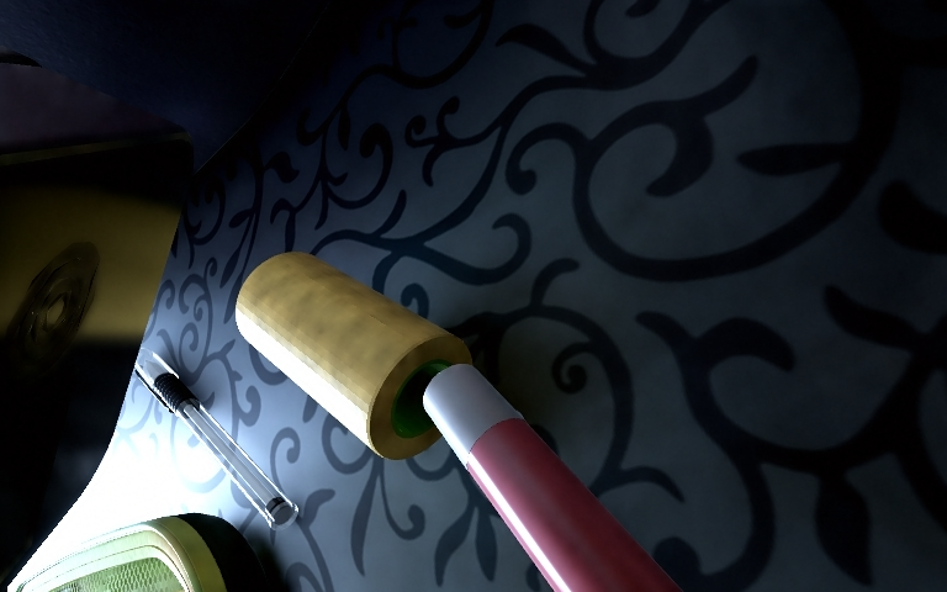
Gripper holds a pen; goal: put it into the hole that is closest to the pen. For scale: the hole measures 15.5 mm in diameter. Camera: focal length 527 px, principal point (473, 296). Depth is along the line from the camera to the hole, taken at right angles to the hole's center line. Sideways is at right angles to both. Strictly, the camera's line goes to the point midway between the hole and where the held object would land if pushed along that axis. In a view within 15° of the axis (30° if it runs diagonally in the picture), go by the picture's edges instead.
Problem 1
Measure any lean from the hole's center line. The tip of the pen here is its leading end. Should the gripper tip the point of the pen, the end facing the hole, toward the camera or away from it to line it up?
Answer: Toward the camera
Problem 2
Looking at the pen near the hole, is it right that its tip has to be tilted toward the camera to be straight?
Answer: Yes
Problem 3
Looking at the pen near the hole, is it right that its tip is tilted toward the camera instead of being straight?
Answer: No
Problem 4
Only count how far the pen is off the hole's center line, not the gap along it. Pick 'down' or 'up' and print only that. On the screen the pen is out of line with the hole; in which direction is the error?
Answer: up
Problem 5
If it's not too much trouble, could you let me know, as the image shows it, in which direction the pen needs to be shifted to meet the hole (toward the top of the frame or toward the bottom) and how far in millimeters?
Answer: Toward the bottom of the frame, 4.2 mm
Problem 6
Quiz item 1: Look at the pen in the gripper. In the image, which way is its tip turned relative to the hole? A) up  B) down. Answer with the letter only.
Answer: A
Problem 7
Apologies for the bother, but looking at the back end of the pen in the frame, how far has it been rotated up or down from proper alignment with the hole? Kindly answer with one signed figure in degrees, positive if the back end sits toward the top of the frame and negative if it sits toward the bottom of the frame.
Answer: -13°
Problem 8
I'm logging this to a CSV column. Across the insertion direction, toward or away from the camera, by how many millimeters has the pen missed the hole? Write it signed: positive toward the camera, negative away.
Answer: 10.3
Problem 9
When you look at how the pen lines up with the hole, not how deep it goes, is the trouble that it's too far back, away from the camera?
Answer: No
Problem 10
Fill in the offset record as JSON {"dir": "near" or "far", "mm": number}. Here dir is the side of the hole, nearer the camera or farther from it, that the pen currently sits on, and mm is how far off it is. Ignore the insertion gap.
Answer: {"dir": "near", "mm": 10.3}
